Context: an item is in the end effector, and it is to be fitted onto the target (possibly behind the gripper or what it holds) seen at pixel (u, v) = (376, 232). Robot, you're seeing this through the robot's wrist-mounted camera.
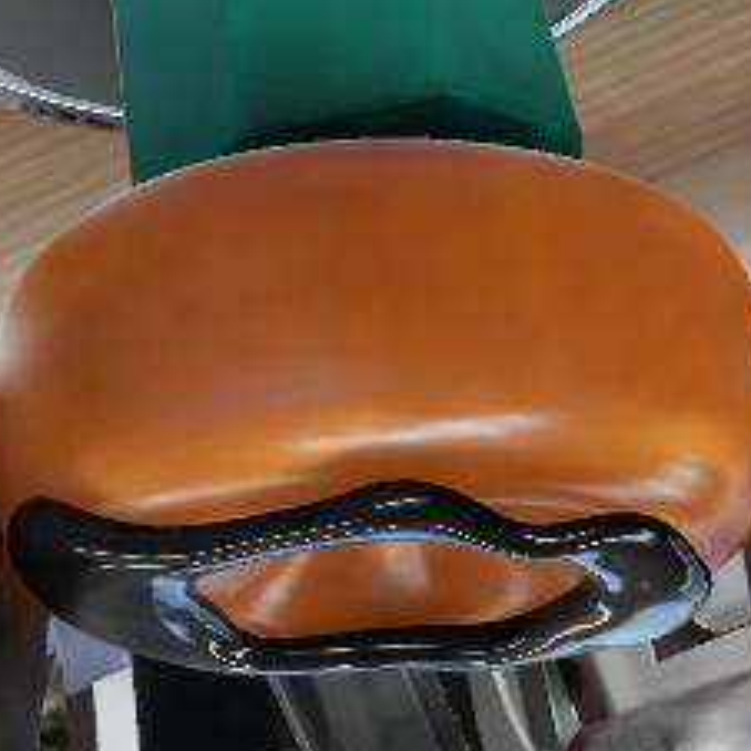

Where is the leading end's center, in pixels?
(385, 288)

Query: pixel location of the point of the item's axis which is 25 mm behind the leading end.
(395, 580)

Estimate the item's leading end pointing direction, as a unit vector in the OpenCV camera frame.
[-0.10, -0.84, 0.53]

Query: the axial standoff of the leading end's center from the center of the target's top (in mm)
5 mm

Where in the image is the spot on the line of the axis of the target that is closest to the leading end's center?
(387, 286)

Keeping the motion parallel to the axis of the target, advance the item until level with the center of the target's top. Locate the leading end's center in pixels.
(374, 234)

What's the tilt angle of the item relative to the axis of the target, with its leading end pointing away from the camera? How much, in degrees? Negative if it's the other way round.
-0.7

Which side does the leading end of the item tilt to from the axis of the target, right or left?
right

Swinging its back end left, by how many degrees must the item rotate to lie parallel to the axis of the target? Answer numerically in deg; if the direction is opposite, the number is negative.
-8.1
